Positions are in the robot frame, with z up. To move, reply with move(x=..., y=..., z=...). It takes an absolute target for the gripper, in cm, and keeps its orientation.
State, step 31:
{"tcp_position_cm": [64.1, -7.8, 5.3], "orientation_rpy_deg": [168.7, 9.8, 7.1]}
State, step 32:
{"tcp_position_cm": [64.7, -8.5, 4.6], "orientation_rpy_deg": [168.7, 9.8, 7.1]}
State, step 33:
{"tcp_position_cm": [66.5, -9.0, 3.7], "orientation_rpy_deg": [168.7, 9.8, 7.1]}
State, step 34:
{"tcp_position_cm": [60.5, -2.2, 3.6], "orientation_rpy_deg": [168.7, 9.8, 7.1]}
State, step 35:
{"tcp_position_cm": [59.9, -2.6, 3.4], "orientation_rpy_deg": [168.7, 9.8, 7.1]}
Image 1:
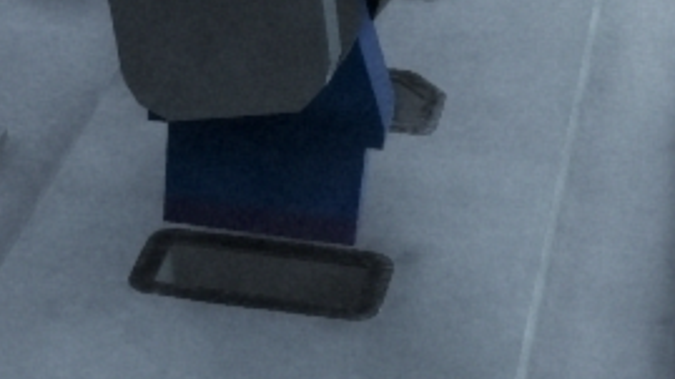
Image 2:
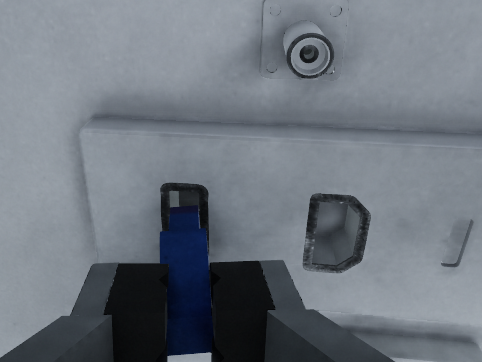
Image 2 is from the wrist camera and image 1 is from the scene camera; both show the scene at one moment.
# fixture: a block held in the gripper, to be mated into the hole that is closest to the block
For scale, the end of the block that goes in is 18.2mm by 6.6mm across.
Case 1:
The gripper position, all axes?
[59.9, -2.6, 3.4]
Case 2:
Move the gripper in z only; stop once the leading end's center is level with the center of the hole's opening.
move(x=59.9, y=-2.6, z=2.9)
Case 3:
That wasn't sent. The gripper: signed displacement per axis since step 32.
[-4.8, 5.9, -1.2]
